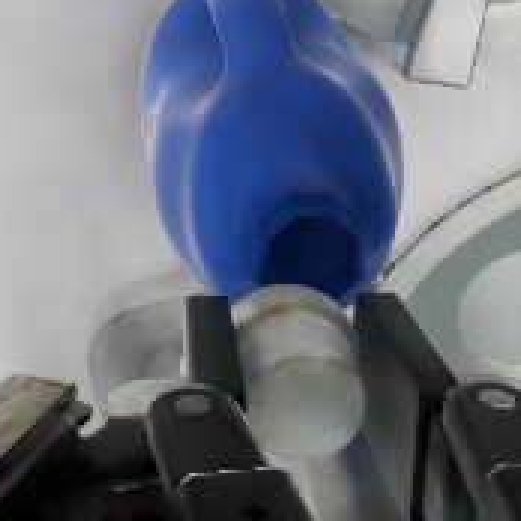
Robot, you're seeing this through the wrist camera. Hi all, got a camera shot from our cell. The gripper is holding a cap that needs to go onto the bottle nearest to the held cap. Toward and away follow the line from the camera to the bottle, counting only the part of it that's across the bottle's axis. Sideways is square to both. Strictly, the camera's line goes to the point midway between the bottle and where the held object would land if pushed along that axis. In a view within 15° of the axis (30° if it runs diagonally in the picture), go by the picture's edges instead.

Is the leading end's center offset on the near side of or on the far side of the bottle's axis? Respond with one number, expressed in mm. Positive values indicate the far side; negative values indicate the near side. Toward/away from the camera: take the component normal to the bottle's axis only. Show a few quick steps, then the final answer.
Leading end at (283, 348), bottle at (313, 258)
Gap along the axis ≈ 3.4 mm
Pushed straight on, it lands at (280, 339)
Its miss has a component of 64.6 px to the far side
Scale that way ≈ 5.05 px/mm
Offset = 64.6 / 5.05 = 12.8 mm
Answer: 12.8
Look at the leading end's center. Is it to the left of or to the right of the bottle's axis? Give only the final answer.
left
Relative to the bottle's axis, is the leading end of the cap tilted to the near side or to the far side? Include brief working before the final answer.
Leading end at (283, 348)
20 mm back along its center line: (301, 399)
If it were straight, that would be at (302, 407)
The difference has a component of 8.2 px to the near side
At about 5.4 px/mm, that's 8.2 / 5.4 = 1.5 mm
Its tail end leans asin(1.5 / 20) = 4° that way, so its leading end points to the far side
Answer: far side
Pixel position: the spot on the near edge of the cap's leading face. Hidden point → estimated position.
(259, 287)
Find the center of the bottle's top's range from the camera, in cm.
17.7 cm
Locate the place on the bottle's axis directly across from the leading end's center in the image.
(316, 266)
